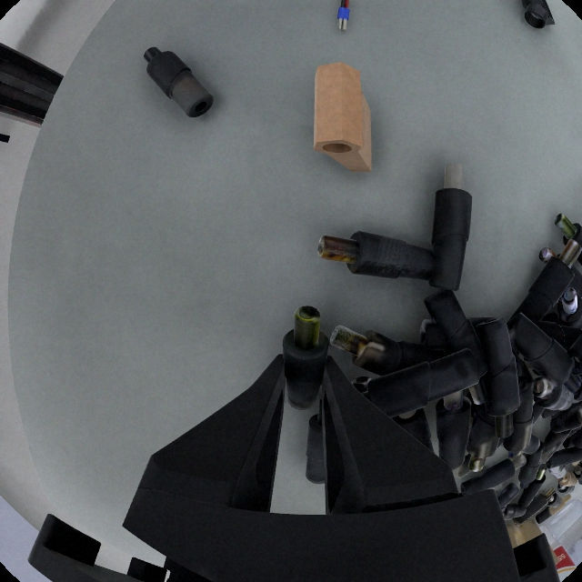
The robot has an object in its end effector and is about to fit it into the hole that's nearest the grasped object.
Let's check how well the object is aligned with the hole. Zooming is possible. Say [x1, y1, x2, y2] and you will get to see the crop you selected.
[160, 100, 490, 430]
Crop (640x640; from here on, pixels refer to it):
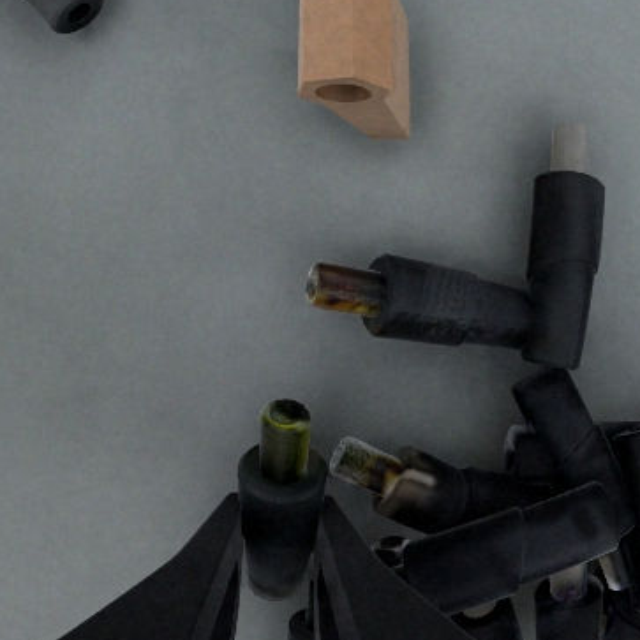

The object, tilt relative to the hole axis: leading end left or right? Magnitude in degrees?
1° right

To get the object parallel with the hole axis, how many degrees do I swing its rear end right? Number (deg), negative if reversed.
1

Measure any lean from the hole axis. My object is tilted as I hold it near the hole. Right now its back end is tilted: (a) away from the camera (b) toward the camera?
a

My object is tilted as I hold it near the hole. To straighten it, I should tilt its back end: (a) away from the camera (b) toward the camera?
b
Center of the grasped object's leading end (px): (285, 413)
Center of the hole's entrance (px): (343, 93)
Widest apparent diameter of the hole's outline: 57 px
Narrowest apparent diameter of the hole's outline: 18 px
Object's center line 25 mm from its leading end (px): (280, 502)
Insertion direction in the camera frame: [0.04, -0.98, -0.19]
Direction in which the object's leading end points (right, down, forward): [0.00, -0.80, -0.60]
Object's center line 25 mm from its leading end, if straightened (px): (278, 537)
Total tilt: 26°
